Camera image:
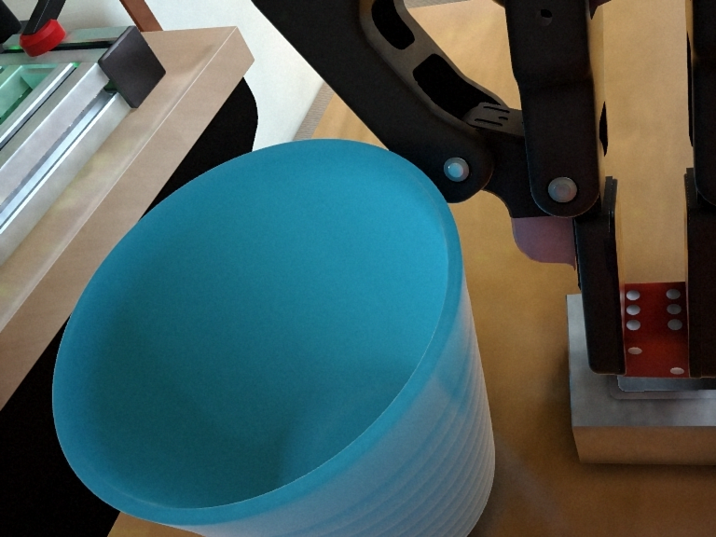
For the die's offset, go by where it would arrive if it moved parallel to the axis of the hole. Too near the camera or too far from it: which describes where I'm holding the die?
Too near the camera.
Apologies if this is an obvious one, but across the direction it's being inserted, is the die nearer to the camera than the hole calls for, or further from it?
nearer
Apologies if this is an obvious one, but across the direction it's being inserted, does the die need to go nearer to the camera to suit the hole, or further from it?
further
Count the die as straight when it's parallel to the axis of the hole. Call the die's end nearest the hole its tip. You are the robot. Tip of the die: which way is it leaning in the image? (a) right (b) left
a
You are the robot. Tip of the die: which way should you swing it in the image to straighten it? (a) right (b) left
b
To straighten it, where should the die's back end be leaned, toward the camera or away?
It should be leaned toward the camera.
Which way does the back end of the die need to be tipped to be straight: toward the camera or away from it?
The back end needs to be tipped toward the camera.
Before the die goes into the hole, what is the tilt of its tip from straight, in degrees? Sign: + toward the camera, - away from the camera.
+3.1°
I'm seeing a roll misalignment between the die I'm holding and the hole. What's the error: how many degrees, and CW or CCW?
4.8° CW
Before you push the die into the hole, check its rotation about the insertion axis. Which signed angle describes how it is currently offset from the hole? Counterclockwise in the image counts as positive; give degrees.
-4.8°
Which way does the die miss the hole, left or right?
left
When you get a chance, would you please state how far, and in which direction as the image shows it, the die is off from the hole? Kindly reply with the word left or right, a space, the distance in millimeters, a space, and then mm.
left 2 mm
